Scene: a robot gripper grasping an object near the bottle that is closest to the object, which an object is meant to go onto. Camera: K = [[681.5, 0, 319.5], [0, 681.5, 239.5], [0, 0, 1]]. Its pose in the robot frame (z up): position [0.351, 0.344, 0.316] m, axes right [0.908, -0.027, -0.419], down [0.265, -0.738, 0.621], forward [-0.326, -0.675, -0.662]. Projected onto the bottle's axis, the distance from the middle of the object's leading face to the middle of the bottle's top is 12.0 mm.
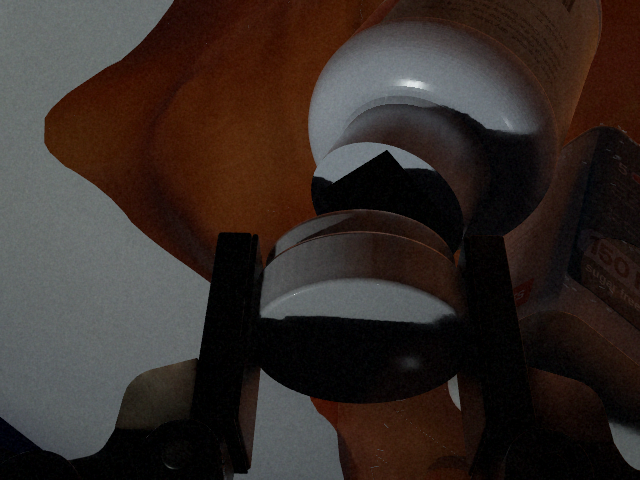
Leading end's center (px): (359, 275)
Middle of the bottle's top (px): (384, 212)
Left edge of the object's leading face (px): (268, 253)
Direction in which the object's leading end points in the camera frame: [0.04, -0.75, 0.66]
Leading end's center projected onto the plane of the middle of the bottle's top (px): (382, 236)
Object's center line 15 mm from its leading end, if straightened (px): (327, 330)
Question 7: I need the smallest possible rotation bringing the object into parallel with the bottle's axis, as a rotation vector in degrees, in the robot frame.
[-6, -22, 0]
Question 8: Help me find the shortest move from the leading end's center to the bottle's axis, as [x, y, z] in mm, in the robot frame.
[0.2, 6.6, 0.0]
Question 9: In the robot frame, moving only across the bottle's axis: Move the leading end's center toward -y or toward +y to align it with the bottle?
+y
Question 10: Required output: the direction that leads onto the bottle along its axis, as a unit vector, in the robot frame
[0.00, 0.00, -1.00]
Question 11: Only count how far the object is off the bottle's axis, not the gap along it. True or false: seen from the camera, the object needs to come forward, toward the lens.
True
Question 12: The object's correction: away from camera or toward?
Toward the camera.
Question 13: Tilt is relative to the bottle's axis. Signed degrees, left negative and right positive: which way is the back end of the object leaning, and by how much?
+23°
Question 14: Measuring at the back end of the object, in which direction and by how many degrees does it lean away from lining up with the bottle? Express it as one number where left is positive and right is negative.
-23°
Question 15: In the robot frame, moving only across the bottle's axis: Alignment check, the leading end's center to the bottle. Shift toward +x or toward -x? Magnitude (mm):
+x, 0.2 mm
